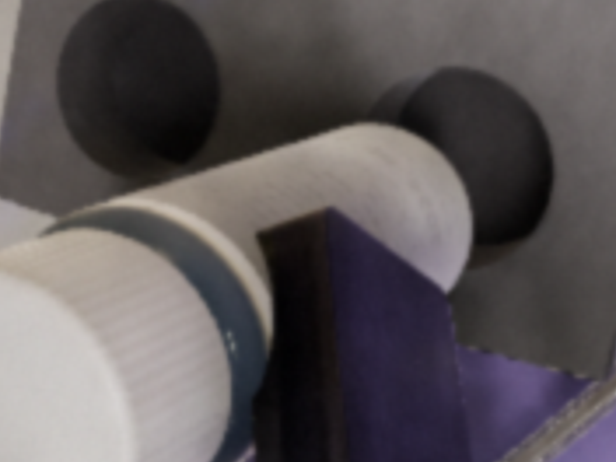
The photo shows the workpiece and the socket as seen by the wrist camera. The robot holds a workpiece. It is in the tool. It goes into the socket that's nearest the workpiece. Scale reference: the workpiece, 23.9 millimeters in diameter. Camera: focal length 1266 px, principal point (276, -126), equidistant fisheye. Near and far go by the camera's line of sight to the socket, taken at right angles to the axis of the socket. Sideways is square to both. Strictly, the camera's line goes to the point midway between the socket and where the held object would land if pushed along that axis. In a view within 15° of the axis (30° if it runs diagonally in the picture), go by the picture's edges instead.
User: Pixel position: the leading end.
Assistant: (380, 219)

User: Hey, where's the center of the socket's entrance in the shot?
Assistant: (451, 169)

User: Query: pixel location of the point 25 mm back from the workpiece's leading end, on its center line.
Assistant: (301, 263)

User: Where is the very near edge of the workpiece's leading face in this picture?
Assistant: (463, 175)

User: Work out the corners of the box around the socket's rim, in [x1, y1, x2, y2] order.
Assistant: [354, 67, 553, 270]

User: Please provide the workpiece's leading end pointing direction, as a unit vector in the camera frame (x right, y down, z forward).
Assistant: [0.39, 0.07, 0.92]

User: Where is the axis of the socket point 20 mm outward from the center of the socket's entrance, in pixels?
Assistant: (402, 195)

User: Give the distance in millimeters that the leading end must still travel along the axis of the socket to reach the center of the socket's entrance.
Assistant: 9.1 mm

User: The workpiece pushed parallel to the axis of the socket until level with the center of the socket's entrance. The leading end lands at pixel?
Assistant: (403, 207)

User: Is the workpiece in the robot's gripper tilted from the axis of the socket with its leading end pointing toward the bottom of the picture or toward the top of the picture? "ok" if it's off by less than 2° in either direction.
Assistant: ok

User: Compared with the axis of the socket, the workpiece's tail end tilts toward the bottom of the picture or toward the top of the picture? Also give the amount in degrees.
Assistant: 0°

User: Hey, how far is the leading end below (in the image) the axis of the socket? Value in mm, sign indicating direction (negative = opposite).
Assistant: +1.3

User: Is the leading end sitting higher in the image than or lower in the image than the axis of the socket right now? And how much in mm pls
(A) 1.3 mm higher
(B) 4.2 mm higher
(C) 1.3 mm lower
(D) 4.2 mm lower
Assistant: C

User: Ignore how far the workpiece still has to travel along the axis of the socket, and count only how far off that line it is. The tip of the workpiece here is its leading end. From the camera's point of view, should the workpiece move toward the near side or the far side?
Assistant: Toward the near side.

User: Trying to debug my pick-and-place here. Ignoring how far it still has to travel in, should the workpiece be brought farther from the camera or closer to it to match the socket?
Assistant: Closer
